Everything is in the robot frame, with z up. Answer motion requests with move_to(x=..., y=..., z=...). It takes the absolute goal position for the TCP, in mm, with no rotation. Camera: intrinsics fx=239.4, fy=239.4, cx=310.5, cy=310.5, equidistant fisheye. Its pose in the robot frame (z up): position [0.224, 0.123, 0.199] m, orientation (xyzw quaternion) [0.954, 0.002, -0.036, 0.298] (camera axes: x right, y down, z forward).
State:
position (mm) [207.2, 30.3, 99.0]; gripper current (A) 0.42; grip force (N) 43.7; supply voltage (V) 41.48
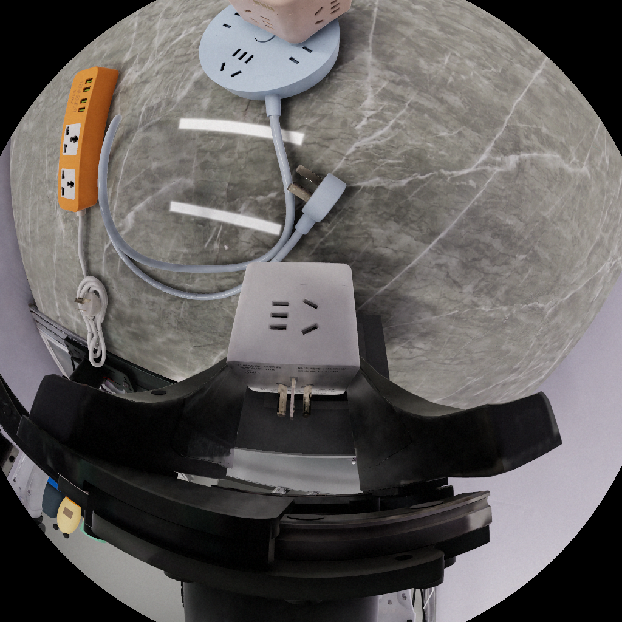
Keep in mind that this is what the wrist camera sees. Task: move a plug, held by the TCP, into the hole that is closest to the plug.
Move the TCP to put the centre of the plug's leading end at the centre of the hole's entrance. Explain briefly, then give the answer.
Now at [207.2, 30.3, 99.0]
Move by [12.6, -15.2, -5.8]
x: 207.2 + 12.6 = 219.8
y: 30.3 - 15.2 = 15.1
z: 99.0 - 5.8 = 93.2
Answer: move_to(x=219.8, y=15.1, z=93.2)
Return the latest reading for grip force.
43.7 N
